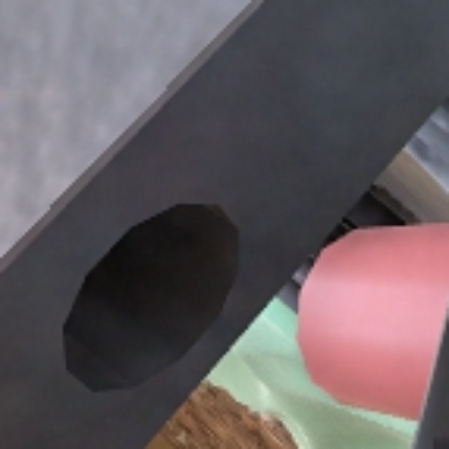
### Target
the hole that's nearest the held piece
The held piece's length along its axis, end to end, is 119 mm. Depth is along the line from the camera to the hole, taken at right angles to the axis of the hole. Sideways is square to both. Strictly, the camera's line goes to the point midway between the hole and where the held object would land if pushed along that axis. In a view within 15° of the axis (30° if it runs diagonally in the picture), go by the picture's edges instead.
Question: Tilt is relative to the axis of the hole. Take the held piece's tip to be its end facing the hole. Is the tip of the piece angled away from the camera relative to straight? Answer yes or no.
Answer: yes
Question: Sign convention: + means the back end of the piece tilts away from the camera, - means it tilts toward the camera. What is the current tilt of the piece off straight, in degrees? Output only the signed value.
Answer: -22
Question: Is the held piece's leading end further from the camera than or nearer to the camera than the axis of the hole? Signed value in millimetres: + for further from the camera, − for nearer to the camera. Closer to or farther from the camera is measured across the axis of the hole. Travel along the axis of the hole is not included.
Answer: 0.5
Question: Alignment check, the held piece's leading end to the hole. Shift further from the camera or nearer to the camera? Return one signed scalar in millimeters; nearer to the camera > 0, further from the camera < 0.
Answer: 0.5
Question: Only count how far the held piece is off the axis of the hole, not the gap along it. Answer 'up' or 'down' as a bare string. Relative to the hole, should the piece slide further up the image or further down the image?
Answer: down
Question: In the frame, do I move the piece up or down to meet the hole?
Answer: down
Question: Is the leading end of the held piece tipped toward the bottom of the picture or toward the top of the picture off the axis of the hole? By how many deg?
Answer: Down, 19 deg
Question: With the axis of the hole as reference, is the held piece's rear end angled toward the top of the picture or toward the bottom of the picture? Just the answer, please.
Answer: Up
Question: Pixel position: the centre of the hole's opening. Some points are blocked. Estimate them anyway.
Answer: (156, 297)
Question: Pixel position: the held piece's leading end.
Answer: (345, 315)
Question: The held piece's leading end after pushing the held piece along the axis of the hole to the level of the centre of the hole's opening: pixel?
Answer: (217, 227)
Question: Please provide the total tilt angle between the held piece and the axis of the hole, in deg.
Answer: 29 deg
